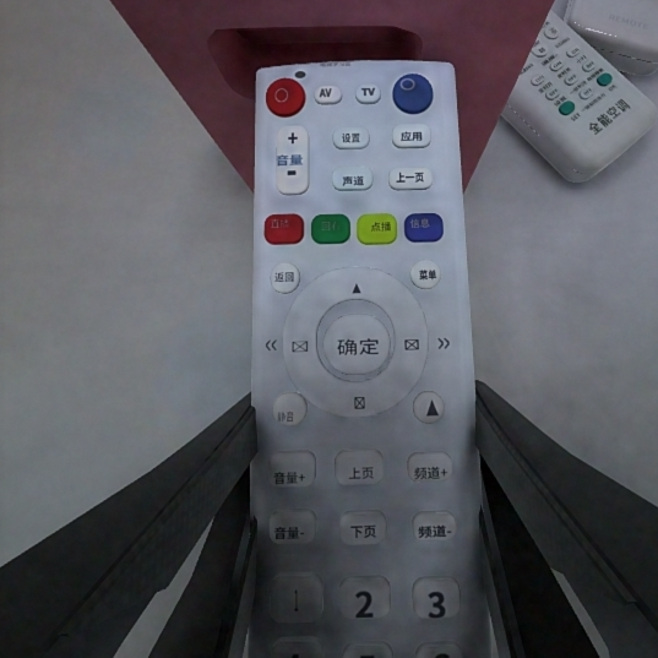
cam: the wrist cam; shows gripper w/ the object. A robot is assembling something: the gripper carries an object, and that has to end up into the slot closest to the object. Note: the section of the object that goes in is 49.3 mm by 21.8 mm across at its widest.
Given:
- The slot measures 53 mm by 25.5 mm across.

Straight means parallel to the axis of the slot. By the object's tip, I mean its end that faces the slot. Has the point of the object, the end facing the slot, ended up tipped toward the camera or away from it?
Toward the camera
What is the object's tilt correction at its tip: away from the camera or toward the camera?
The tip needs 6° away from the camera.
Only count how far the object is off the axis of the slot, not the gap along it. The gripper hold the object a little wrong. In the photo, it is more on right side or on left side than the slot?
Right side
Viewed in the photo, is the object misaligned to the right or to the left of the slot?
Right
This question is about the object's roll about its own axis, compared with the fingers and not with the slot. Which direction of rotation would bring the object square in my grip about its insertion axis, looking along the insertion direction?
Clockwise
